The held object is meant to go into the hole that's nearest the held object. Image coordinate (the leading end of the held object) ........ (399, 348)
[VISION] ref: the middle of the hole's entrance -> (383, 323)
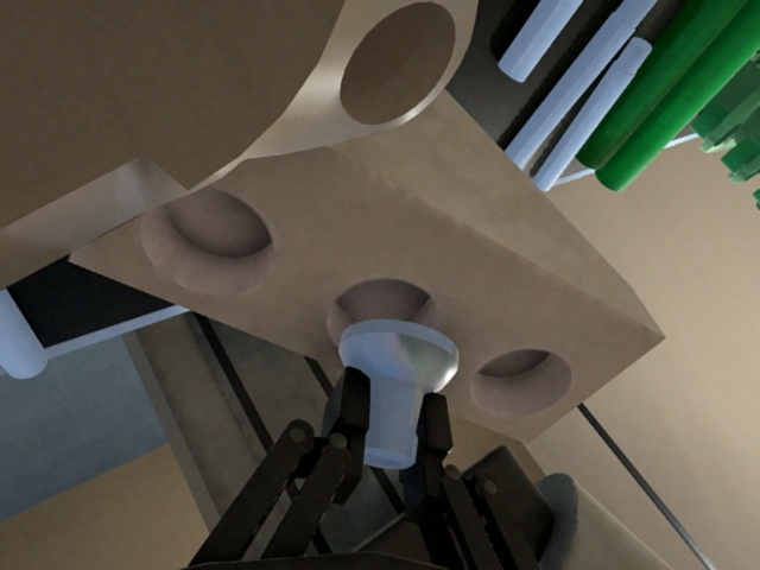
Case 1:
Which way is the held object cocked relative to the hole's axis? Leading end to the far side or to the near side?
Near side
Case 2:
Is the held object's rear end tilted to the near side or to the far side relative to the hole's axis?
Far side
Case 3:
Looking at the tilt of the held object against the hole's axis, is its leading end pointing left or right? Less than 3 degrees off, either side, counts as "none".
Right
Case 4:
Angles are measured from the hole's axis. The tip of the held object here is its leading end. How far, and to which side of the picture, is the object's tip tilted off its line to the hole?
12° to the right
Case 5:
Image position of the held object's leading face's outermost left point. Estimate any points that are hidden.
(341, 341)
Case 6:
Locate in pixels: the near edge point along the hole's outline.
(380, 278)
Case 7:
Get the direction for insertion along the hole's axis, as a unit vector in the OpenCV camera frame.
[-0.02, -0.61, 0.79]
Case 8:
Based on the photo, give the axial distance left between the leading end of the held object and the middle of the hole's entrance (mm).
11
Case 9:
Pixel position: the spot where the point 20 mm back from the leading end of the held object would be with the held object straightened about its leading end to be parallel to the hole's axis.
(403, 401)
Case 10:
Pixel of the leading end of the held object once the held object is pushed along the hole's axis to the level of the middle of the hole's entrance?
(397, 323)
